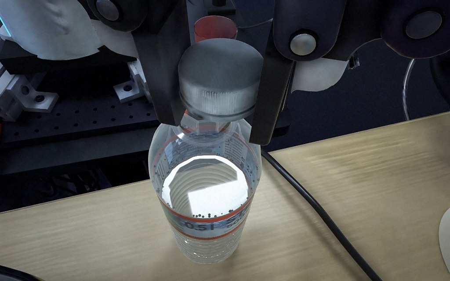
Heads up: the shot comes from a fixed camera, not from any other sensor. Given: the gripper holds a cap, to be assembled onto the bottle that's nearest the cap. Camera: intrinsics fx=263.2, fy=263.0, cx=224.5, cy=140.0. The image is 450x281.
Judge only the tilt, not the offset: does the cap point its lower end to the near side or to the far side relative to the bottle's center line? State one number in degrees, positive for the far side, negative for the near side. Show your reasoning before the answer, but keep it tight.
Lower end at [221, 91]
10 mm back along its center line: [222, 67]
If it were straight, that would be at [222, 68]
The difference has a component of 0.4 px to the far side
At about 2.09 px/mm, that's 0.4 / 2.09 = 0.2 mm
Its back end leans asin(0.2 / 10) = 1° that way, so its lower end points to the near side
=> -1
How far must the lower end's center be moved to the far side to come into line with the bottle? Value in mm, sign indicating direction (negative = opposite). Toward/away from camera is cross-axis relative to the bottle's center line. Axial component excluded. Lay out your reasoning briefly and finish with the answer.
Lower end at [221, 91], bottle at [204, 102]
Gap along the axis ≈ 18.7 mm
Pushed straight on, it lands at [219, 125]
Its miss has a component of 22.5 px to the near side
Scale that way ≈ 1.82 px/mm
Offset = 22.5 / 1.82 = 12.4 mm
=> +12.4
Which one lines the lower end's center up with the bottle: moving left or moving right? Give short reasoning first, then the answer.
Lower end at [221, 91], bottle at [204, 102]
Gap along the axis ≈ 18.7 mm
Pushed straight on, it lands at [219, 125]
Its miss has a component of 15.9 px right
Scale that way ≈ 2.41 px/mm
Offset = 15.9 / 2.41 = 6.6 mm
=> left
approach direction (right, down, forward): [-0.04, 0.58, 0.81]
